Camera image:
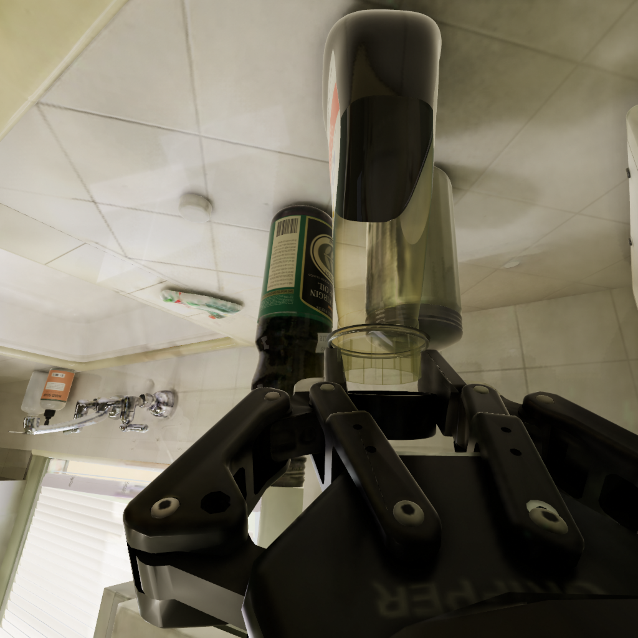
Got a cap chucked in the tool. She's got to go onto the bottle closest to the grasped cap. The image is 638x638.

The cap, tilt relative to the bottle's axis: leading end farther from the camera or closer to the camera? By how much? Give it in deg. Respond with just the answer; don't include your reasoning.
12 deg closer

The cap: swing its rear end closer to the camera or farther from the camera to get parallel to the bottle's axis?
Closer

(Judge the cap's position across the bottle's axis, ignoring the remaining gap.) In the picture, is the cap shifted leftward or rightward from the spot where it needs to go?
It's shifted rightward.

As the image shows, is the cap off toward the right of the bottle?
Yes

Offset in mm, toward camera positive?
-4.6 mm

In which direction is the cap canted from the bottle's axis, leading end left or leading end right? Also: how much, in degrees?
0 deg
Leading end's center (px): [385, 392]
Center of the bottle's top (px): [377, 377]
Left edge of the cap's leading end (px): [337, 391]
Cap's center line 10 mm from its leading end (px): [385, 416]
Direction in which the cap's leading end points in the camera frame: [0.02, -0.99, 0.15]
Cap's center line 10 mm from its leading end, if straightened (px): [385, 416]
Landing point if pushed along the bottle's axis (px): [385, 379]
